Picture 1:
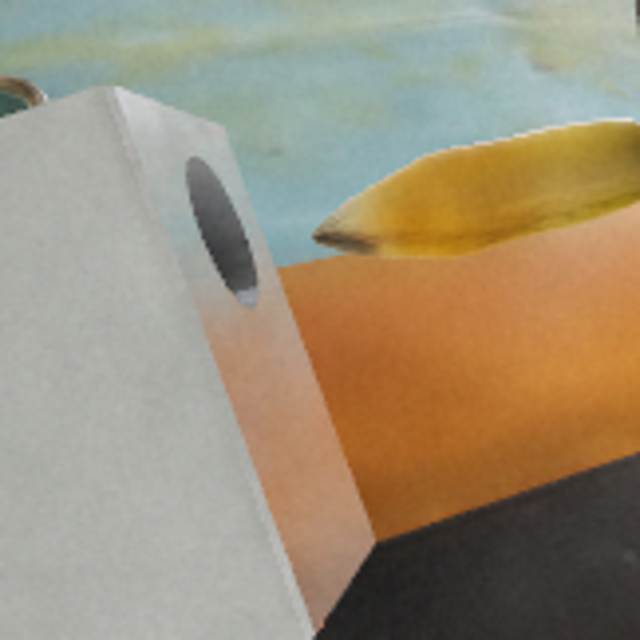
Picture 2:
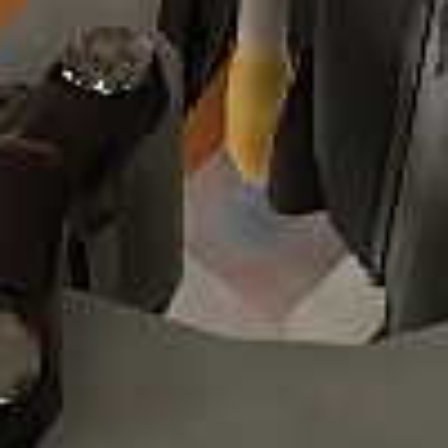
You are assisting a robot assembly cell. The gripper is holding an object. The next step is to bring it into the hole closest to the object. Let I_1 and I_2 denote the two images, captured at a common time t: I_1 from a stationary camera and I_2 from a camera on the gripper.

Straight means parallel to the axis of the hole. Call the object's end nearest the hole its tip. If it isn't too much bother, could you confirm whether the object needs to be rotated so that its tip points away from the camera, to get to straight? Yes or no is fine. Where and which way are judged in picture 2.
Yes
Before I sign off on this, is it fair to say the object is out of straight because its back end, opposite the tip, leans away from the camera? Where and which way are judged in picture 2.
Yes
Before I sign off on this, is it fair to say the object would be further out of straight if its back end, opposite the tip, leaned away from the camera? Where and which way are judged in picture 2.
Yes
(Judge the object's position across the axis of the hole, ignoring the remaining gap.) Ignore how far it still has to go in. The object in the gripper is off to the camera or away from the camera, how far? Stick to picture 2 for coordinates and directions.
Away from the camera, 3.4 mm.
